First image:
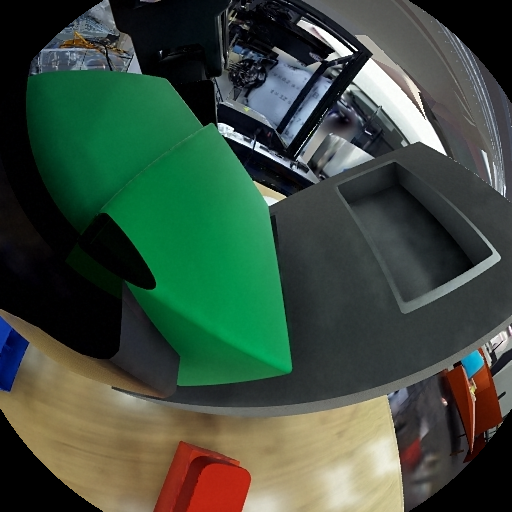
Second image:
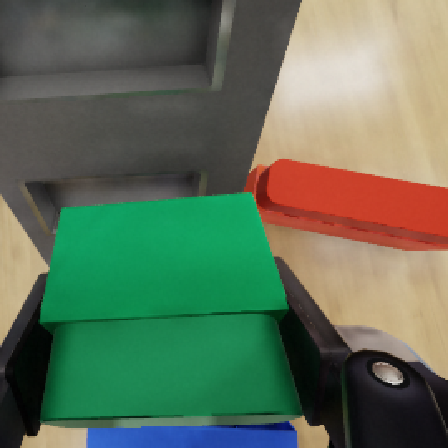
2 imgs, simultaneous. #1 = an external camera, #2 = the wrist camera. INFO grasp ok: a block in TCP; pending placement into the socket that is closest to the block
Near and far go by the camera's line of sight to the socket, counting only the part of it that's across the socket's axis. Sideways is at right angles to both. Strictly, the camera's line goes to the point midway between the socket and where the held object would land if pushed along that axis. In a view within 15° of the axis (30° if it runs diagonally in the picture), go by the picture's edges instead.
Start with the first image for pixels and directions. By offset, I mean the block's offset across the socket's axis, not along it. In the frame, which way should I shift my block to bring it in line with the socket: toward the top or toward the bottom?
top
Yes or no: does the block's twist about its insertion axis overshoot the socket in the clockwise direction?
No
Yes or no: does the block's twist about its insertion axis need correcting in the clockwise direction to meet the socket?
Yes
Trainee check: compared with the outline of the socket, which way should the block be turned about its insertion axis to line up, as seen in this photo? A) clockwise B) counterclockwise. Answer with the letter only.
A
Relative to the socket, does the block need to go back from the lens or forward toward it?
Back from the lens, 18.2 mm.
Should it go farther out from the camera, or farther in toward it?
Farther out from the camera, 18.2 mm.
